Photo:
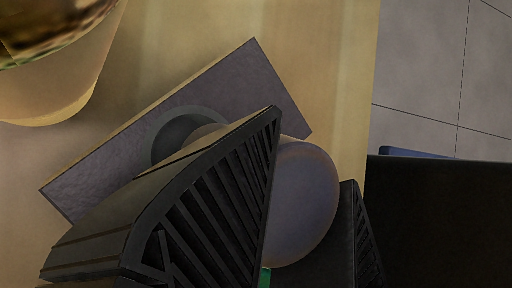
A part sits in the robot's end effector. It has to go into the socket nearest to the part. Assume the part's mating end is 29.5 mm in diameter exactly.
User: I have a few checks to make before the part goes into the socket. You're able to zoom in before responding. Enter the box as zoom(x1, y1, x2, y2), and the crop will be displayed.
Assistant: zoom(80, 30, 300, 250)
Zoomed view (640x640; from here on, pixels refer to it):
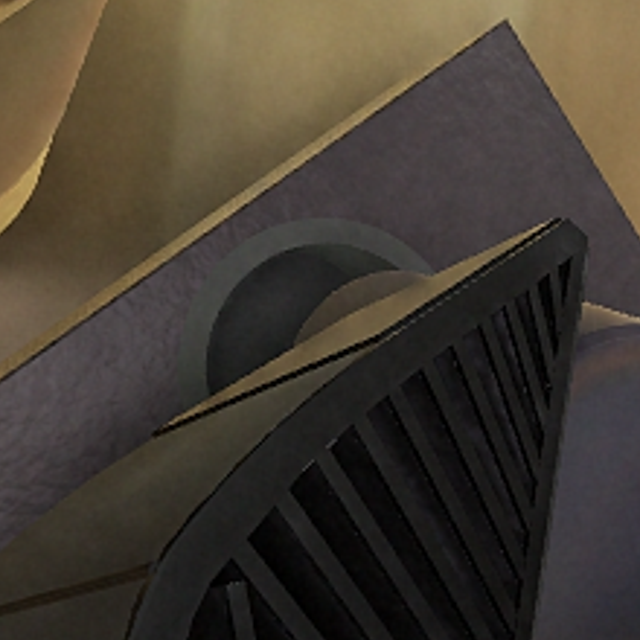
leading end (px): (389, 378)
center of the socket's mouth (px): (332, 366)
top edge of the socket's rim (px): (352, 245)
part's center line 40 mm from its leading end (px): (583, 502)
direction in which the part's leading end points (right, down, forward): [-0.52, -0.23, 0.82]
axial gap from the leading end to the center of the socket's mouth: 14.4 mm
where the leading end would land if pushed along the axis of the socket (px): (350, 372)
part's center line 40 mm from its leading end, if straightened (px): (560, 405)
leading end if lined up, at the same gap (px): (369, 372)
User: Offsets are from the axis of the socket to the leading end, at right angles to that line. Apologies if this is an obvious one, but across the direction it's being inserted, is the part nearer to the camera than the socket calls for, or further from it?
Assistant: further
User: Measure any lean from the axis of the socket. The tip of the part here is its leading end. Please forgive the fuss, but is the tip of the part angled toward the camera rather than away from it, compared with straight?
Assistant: Yes
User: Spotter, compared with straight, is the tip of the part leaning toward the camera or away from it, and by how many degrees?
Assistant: Toward the camera, 7°
